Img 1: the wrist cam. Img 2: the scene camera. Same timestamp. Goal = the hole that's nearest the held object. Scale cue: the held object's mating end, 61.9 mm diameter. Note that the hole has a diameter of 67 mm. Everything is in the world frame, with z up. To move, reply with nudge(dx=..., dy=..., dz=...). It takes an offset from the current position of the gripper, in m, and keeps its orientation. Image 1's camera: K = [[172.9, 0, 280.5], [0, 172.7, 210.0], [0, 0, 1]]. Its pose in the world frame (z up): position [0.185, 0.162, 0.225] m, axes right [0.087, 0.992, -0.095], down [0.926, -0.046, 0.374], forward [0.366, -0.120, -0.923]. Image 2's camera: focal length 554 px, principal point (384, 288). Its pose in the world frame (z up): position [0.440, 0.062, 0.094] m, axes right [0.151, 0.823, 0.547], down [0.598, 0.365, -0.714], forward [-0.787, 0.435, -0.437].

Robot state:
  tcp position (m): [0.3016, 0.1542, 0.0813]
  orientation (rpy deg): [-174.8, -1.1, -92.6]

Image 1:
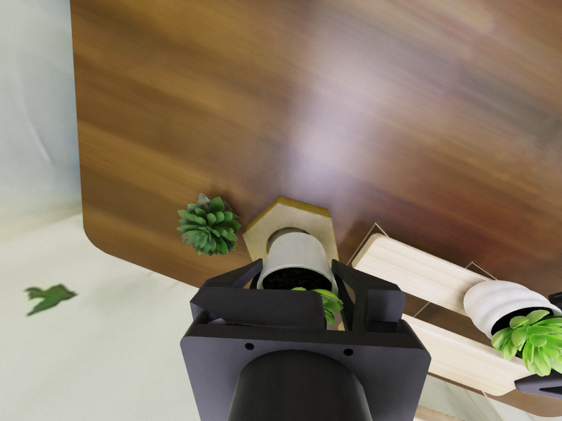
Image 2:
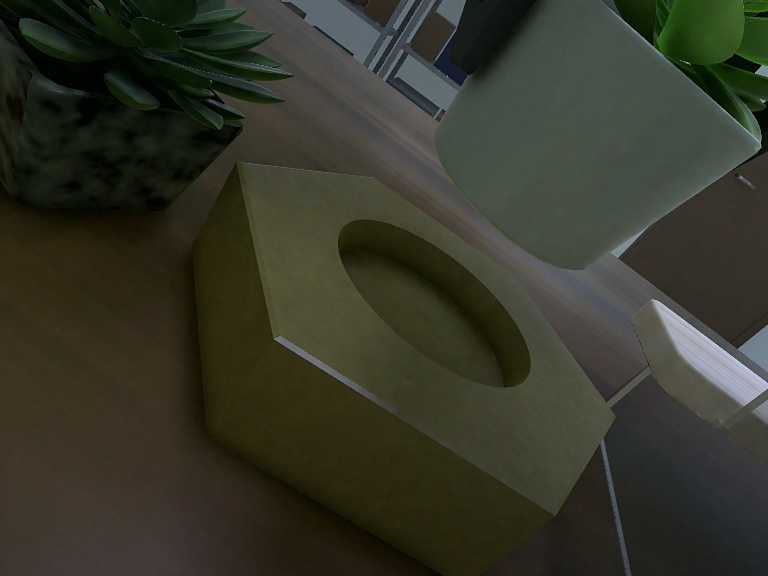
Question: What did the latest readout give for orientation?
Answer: [-174.8, -1.1, -92.6]
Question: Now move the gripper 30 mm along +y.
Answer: nudge(dx=0.0000, dy=0.0300, dz=0.0000)
